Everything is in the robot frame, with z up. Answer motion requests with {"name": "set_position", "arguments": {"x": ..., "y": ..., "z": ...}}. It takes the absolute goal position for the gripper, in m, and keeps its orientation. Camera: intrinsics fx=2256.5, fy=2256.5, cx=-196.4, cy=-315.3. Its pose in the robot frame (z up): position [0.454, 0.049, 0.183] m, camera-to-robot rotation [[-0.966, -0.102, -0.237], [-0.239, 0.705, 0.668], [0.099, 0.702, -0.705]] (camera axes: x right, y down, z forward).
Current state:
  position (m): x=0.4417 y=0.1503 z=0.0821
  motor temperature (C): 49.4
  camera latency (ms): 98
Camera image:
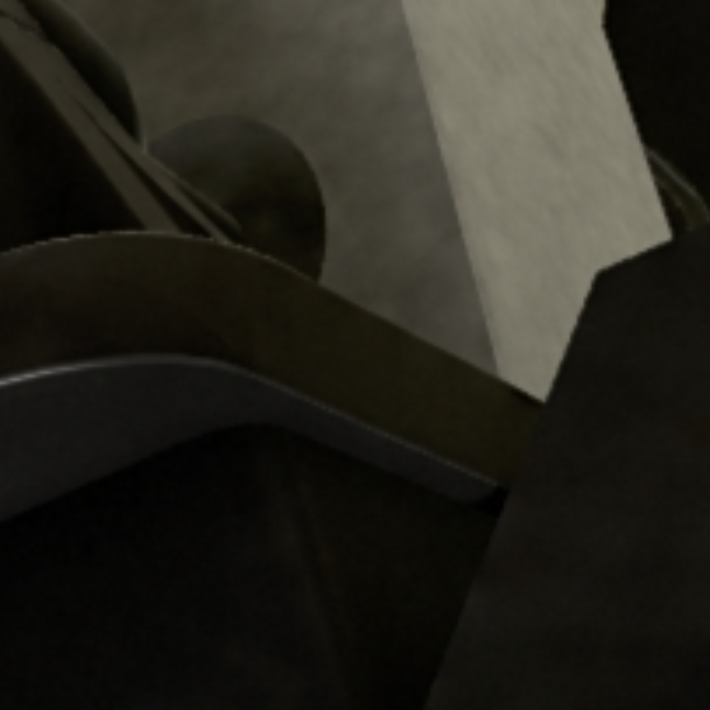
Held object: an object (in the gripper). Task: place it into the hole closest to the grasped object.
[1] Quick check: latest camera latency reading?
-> 98 ms
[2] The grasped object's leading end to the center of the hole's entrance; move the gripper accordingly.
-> {"name": "set_position", "arguments": {"x": 0.4325, "y": 0.1686, "z": 0.0704}}
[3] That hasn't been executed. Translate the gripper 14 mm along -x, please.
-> {"name": "set_position", "arguments": {"x": 0.4277, "y": 0.1503, "z": 0.0821}}
